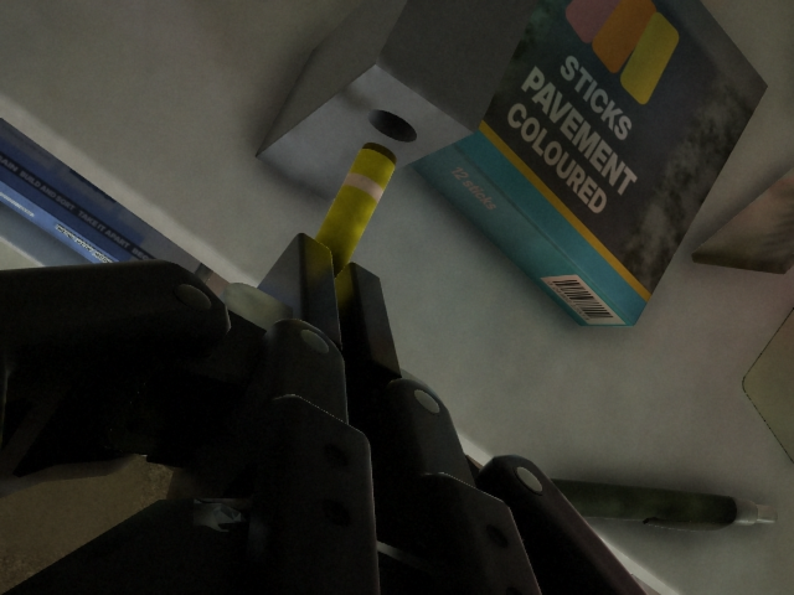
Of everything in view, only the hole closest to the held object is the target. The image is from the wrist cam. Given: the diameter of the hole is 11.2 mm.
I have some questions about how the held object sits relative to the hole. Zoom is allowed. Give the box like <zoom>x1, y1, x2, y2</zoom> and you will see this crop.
<zoom>290, 40, 530, 280</zoom>
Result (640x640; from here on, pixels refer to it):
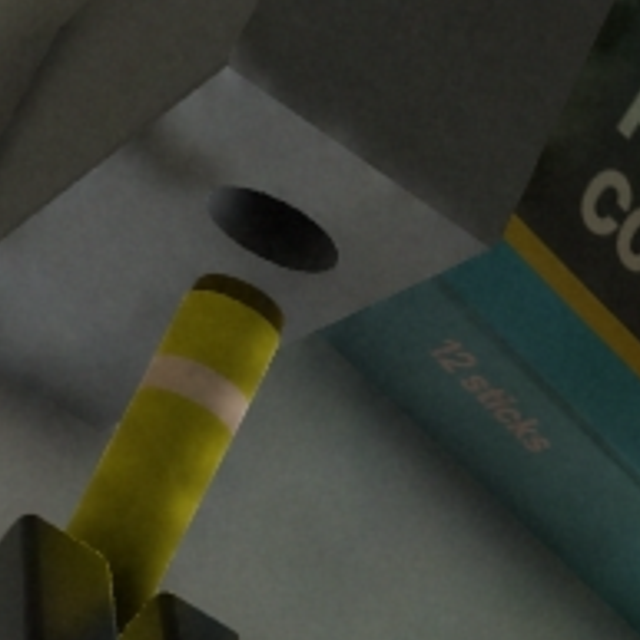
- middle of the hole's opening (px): (271, 230)
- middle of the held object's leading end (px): (242, 298)
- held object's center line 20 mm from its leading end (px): (128, 525)
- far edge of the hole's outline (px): (258, 256)
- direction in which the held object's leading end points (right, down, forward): [0.41, -0.88, 0.25]
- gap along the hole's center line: 6.8 mm
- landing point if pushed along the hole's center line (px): (280, 223)

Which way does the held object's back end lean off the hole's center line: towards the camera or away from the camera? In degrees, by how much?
towards, 0.4°

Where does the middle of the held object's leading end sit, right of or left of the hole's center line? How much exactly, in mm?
right, 0.4 mm

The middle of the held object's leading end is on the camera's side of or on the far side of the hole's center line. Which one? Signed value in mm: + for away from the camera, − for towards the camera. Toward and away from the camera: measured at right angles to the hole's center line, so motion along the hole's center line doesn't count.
-1.8

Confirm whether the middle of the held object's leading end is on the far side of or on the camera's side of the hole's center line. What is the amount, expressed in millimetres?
camera's side, 1.8 mm
